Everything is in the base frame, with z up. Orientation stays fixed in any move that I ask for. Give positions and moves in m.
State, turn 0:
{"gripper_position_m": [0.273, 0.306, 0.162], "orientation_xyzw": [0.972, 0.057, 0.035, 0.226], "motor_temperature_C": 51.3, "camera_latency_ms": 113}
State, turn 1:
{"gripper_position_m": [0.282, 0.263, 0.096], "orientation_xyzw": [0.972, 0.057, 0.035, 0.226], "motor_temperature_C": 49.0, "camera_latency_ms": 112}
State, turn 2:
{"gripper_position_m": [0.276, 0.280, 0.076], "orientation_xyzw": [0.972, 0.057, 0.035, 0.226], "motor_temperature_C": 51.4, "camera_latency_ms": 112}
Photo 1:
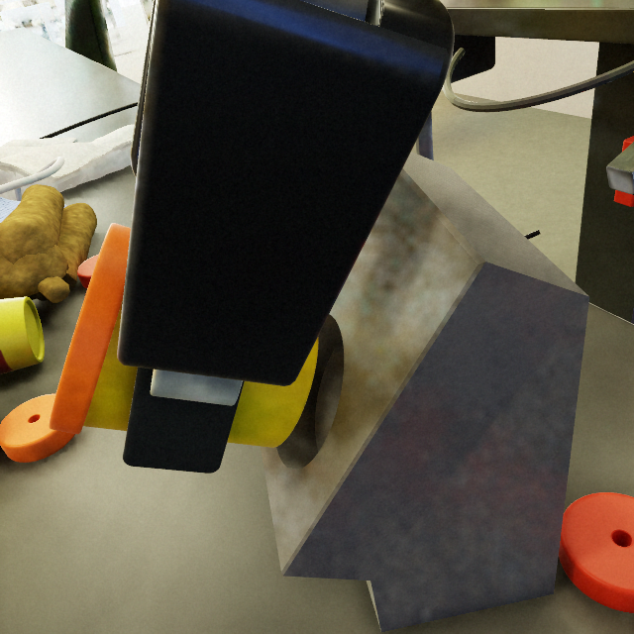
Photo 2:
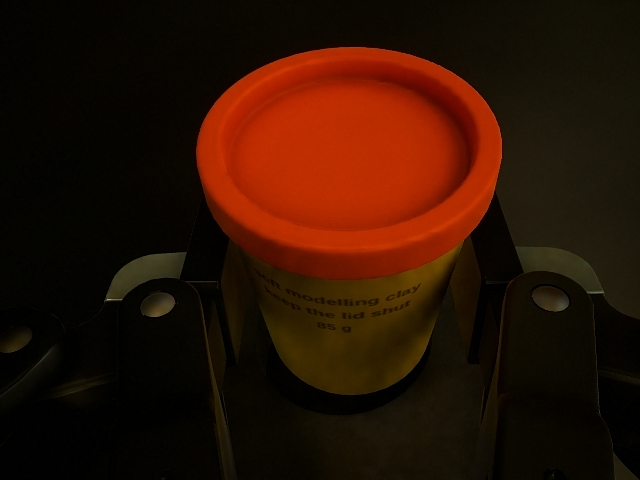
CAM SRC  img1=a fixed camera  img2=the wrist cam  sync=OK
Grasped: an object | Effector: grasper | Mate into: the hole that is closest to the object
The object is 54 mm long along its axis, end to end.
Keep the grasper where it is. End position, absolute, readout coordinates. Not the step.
[0.276, 0.280, 0.076]
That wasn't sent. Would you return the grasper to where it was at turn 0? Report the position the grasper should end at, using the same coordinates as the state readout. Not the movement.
[0.273, 0.306, 0.162]
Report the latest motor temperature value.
51.4 C
